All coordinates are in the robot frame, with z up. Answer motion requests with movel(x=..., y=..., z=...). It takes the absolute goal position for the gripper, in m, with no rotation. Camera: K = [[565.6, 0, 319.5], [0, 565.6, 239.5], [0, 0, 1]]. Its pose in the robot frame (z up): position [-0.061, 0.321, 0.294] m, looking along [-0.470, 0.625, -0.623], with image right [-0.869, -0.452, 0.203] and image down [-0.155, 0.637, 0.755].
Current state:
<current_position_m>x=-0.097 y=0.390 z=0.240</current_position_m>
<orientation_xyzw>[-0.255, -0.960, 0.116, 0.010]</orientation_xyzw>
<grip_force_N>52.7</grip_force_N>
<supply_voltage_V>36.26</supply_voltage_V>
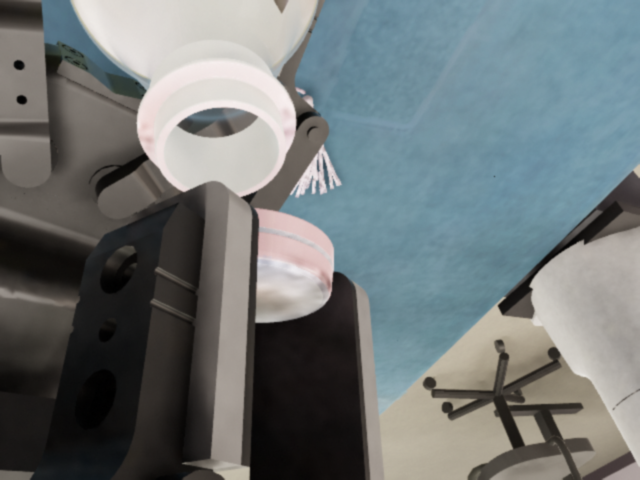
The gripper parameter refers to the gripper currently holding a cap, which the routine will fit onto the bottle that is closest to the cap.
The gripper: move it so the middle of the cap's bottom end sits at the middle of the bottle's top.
movel(x=-0.093, y=0.388, z=0.219)
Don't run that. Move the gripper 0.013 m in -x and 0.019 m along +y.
movel(x=-0.110, y=0.409, z=0.240)
